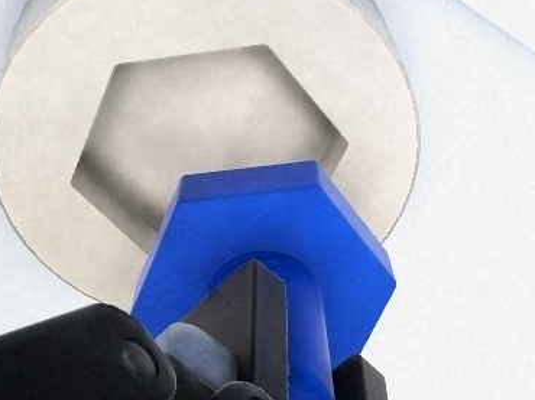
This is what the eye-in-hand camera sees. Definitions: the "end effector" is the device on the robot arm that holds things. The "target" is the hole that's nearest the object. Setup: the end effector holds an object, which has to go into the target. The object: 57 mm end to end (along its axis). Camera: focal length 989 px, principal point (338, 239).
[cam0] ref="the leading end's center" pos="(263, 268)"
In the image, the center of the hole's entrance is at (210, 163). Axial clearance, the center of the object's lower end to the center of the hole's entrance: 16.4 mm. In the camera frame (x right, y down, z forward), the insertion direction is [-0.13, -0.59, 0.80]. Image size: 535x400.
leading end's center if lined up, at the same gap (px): (213, 207)
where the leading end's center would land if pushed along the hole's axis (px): (257, 223)
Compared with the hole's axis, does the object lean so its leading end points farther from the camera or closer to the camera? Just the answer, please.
farther
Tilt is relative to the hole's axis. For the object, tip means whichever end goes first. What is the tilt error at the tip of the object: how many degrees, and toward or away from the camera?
11° away from the camera
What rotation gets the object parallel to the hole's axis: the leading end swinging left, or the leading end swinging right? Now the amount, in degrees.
left, 3°
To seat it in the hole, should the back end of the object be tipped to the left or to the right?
right
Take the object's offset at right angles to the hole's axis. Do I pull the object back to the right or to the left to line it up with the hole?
left
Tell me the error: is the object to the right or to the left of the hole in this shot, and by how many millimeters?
To the right, 9 millimeters
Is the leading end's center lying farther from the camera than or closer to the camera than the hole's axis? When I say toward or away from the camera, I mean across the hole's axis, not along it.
farther
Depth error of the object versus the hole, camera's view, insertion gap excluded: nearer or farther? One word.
farther
